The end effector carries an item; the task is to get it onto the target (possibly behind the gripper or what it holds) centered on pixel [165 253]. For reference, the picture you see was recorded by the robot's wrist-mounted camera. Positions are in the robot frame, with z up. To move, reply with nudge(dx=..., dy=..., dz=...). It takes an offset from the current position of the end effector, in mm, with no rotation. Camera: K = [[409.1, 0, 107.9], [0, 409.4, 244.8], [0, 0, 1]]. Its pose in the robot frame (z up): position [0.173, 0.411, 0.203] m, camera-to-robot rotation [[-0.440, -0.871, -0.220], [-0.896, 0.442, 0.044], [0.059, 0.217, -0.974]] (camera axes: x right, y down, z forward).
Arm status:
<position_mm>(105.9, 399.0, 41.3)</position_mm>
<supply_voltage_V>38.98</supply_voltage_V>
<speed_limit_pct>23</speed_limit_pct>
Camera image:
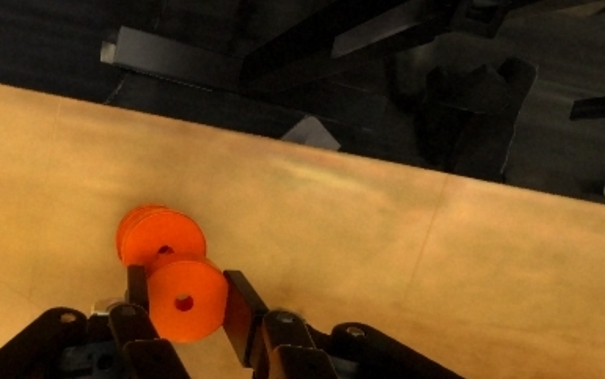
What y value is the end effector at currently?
399.0
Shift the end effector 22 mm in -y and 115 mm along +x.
nudge(dx=115.0, dy=-22.0, dz=0.0)
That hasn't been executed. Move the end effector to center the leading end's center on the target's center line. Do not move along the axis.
nudge(dx=15.1, dy=-1.6, dz=0.0)
